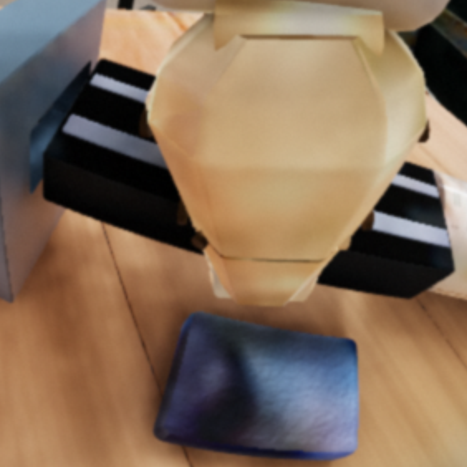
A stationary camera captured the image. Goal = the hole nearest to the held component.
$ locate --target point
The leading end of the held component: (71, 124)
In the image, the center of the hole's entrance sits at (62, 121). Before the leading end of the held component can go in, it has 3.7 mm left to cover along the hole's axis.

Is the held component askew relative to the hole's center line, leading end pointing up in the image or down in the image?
Up
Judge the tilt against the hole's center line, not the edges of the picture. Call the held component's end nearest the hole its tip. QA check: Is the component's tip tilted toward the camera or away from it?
The tip is tilted 3.2° toward the camera.
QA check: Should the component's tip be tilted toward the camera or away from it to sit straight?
The tip should be tilted 3.2° away from the camera.
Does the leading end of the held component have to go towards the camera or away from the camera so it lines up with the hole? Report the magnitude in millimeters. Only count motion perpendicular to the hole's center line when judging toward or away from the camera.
Hard to tell from this view: probably between 7.0 mm towards and 3.0 mm away. I'd look again from closer, or from another side.
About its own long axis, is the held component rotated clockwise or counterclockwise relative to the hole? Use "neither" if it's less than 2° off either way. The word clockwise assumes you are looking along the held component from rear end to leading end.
Counterclockwise
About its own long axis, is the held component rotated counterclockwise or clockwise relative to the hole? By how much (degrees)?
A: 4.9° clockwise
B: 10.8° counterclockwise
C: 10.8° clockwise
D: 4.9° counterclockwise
B
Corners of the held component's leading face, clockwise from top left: (100, 55), (92, 105), (41, 199), (40, 153)
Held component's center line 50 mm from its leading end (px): (195, 168)
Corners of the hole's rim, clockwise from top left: (92, 57), (84, 116), (30, 196), (30, 130)
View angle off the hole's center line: 73.5°
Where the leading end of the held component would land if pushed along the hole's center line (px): (62, 121)
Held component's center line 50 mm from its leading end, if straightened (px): (197, 162)
